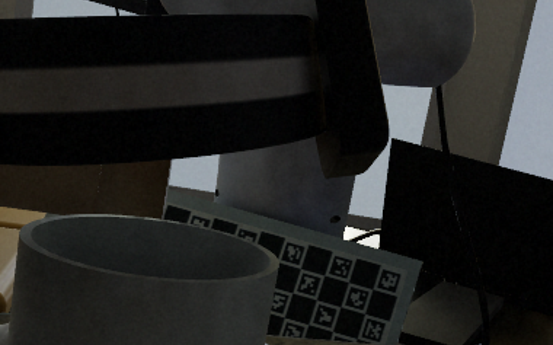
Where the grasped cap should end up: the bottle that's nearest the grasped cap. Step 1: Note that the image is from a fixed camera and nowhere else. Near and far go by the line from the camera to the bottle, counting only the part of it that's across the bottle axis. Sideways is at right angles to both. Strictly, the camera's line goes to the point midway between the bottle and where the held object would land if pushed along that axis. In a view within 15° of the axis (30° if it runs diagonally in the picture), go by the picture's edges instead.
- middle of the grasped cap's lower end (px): [166, 139]
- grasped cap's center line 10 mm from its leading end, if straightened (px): [177, 59]
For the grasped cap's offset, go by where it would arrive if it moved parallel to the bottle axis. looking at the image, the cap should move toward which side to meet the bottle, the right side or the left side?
the right side
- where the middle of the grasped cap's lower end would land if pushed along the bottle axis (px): [149, 257]
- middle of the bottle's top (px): [159, 245]
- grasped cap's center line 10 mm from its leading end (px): [151, 57]
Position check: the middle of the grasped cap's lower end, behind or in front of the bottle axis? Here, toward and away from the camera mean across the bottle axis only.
in front
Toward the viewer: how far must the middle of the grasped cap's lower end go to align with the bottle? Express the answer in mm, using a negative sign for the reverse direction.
-6.5
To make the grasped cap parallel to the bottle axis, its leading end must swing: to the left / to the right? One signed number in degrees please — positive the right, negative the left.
-17
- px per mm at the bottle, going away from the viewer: 1.9
